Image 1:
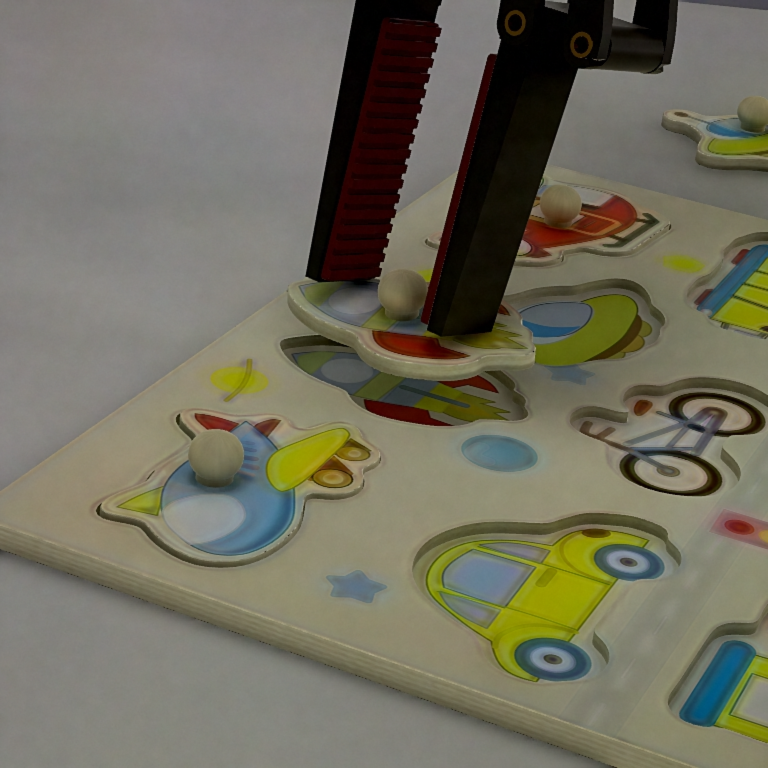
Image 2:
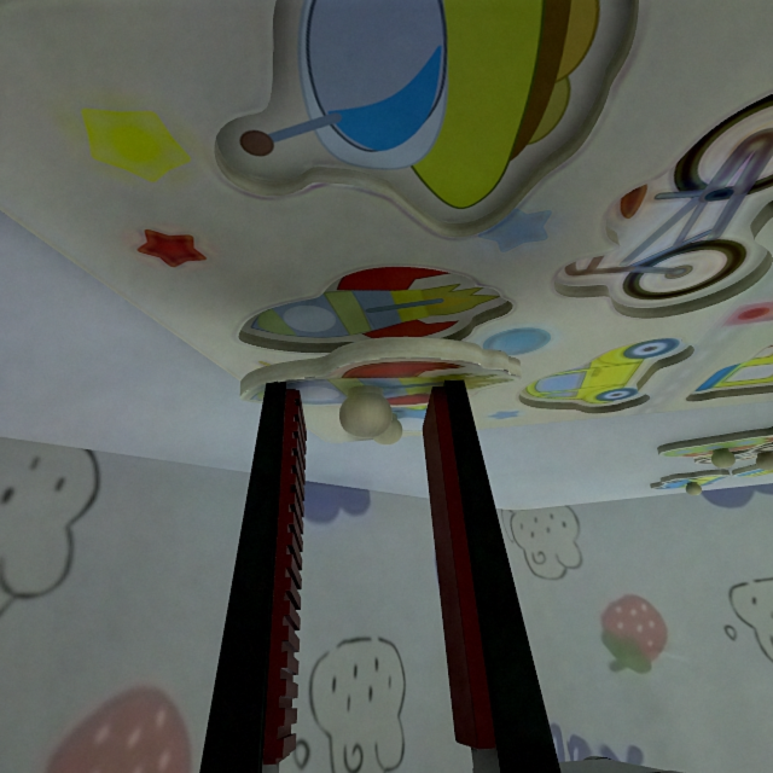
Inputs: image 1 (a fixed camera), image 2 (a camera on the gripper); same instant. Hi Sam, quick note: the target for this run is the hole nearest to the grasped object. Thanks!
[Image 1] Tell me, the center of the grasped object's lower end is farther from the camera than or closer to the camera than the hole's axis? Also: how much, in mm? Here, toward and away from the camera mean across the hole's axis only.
0.4 mm closer

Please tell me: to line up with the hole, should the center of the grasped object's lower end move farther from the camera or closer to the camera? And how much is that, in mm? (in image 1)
0.4 mm farther

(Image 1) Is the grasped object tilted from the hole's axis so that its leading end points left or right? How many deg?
3° right

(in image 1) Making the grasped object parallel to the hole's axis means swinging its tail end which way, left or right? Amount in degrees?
3° right

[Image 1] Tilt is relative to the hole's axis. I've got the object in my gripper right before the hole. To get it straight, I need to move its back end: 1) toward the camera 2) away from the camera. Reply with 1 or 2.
2

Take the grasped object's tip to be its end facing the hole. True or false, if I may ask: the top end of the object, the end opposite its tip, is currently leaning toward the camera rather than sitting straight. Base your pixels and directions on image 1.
True
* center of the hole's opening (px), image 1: (405, 377)
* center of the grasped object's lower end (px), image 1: (412, 330)
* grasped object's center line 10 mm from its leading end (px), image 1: (414, 296)
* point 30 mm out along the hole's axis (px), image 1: (417, 273)
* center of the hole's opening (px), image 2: (372, 321)
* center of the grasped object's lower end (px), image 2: (376, 371)
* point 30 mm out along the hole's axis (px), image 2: (377, 434)
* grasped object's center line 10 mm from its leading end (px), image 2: (378, 410)
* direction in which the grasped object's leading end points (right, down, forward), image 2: [-0.03, -0.97, 0.26]
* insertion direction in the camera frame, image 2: [-0.05, -0.94, 0.34]
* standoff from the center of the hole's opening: 13.8 mm
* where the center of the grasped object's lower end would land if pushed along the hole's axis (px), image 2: (374, 321)
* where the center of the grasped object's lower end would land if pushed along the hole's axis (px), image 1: (407, 377)
